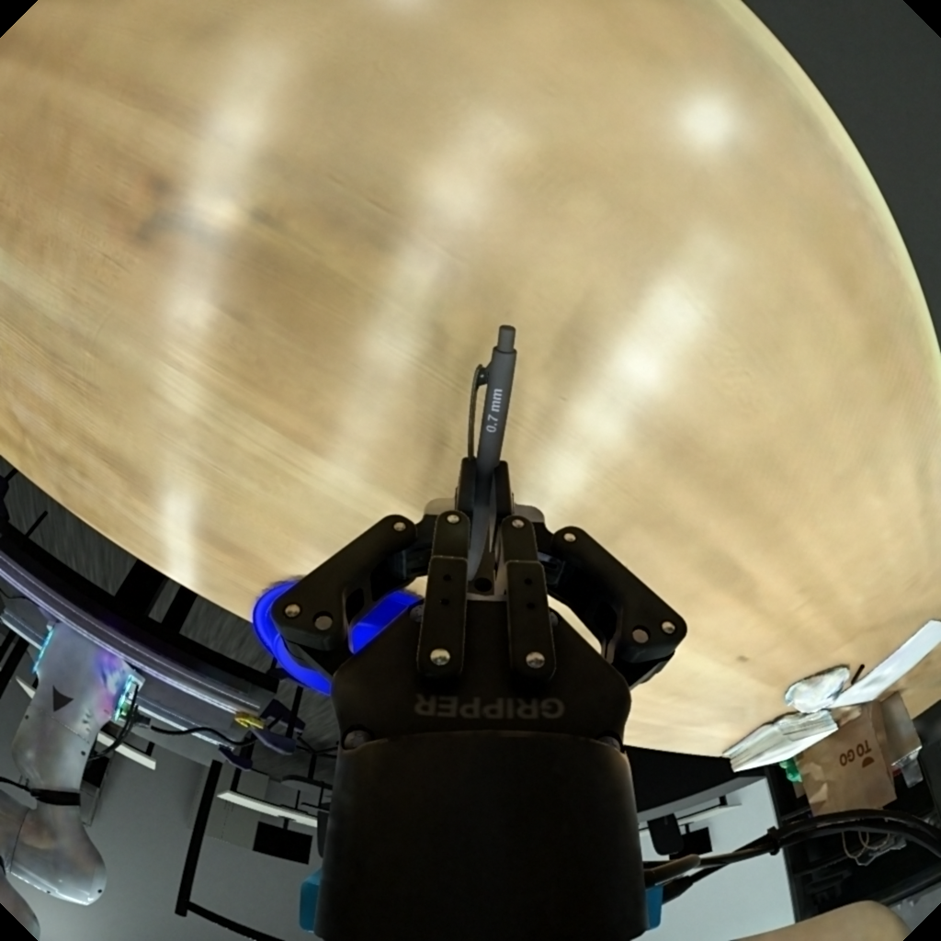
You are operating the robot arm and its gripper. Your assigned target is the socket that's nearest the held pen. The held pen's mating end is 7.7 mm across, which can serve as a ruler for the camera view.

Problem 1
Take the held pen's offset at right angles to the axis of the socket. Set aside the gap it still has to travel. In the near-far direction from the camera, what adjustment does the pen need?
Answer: Move it nearer the camera.
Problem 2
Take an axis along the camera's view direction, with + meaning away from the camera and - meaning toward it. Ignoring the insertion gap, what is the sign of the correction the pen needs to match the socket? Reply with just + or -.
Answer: -
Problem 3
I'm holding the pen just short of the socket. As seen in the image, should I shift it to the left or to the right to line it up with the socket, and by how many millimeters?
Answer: To the right, 7.9 mm
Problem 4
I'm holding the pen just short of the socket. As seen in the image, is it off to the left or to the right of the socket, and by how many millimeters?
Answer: To the left, 7.9 mm
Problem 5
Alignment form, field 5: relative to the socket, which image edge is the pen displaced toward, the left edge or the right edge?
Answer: Left edge
